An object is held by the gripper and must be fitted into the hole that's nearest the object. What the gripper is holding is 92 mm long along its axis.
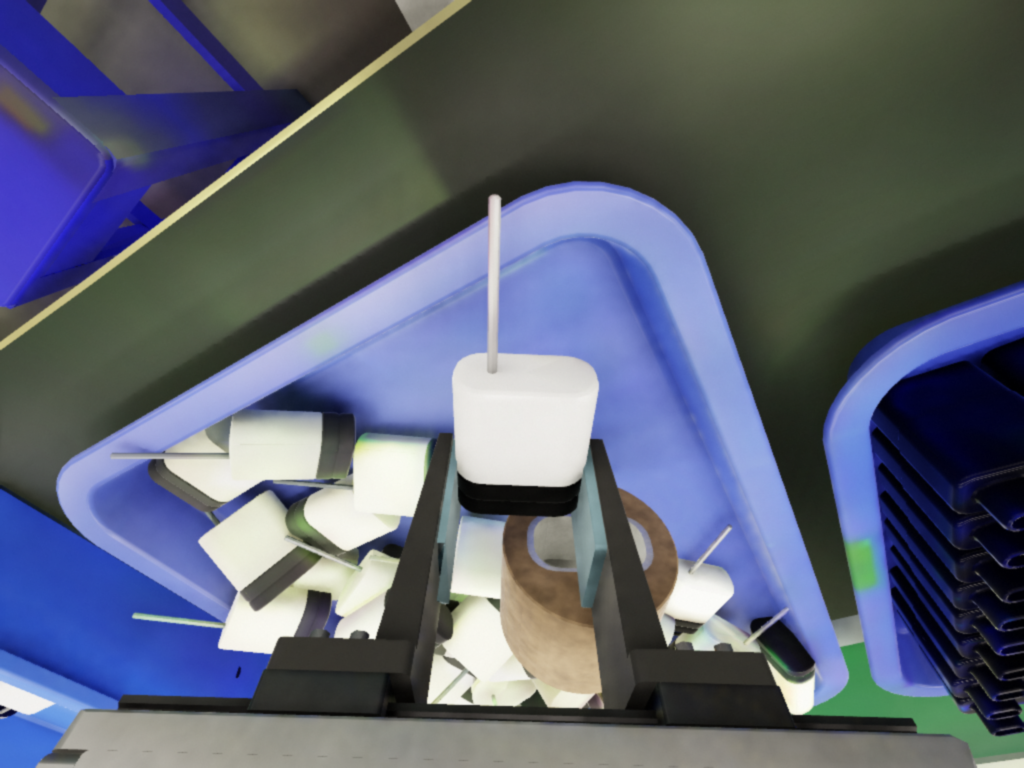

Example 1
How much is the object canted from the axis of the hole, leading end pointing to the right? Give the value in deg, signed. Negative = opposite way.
0
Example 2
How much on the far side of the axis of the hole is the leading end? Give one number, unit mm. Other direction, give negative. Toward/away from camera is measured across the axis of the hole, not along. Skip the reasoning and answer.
-6.7
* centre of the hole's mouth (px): (589, 541)
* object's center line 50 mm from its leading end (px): (526, 361)
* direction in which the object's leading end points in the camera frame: [-0.04, 0.82, 0.57]
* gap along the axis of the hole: 27.6 mm
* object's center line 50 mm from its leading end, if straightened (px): (526, 361)
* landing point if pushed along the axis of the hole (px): (514, 544)
